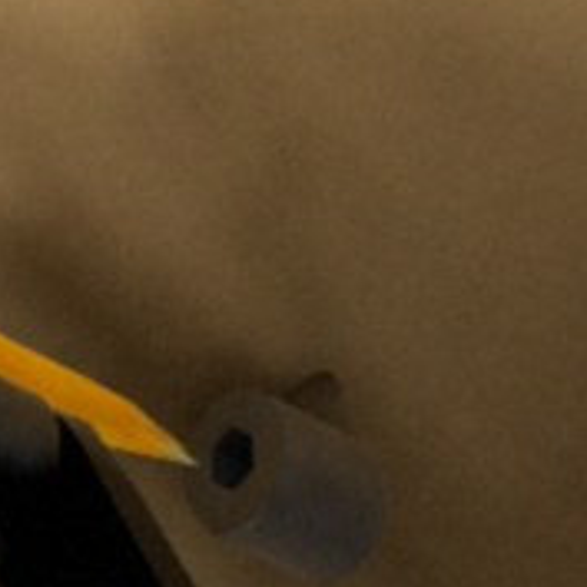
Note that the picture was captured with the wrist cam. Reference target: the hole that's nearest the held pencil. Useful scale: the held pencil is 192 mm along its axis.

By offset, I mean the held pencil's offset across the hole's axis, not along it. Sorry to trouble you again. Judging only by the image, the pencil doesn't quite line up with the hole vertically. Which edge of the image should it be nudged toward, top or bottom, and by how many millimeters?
Top, 3 mm
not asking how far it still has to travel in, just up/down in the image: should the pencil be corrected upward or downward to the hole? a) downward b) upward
b
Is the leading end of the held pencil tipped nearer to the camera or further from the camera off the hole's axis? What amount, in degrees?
further, 7 deg
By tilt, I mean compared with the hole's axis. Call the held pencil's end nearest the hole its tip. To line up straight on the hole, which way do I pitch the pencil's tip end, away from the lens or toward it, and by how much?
Toward the lens, 7°
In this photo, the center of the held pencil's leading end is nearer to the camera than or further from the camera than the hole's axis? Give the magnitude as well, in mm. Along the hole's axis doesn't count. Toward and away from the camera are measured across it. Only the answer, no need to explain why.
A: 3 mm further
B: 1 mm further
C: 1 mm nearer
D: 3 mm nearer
A
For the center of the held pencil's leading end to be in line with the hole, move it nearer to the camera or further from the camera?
nearer
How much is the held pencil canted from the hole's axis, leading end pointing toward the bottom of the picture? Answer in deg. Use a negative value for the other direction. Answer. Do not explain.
0
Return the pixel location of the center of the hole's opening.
[232, 458]
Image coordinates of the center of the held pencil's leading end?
[199, 463]
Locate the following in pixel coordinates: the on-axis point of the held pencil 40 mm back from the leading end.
[7, 367]
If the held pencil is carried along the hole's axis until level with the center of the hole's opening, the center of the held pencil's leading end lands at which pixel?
[213, 470]
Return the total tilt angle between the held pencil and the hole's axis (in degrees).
7 deg
